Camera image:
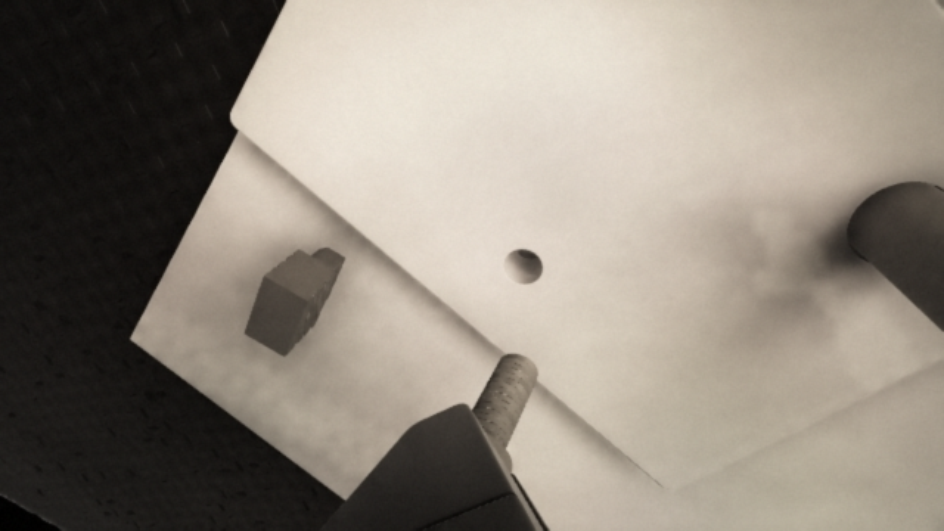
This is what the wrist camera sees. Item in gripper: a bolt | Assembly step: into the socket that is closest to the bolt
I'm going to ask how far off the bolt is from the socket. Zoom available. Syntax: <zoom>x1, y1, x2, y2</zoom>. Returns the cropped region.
<zoom>400, 210, 690, 500</zoom>
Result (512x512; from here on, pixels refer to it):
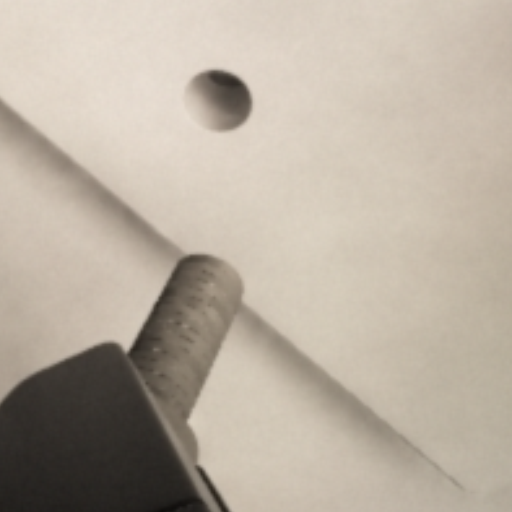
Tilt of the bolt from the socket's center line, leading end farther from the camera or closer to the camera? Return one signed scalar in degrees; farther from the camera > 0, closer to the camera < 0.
-9
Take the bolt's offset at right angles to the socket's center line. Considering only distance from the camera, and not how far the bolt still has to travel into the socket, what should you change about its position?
Move it closer to the camera
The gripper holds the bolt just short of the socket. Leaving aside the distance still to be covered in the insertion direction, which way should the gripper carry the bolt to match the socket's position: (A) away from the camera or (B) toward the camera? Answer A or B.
B
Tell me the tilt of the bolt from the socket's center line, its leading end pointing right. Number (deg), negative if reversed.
9
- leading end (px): [209, 281]
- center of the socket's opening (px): [216, 102]
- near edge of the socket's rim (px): [224, 72]
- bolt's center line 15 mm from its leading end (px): [158, 384]
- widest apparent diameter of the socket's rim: 68 px
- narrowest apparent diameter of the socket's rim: 59 px
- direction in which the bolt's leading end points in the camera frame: [0.41, -0.52, 0.75]
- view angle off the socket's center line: 28°
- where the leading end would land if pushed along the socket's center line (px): [237, 166]
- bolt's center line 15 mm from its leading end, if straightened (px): [186, 377]
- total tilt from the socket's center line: 13°
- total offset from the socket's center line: 10 mm
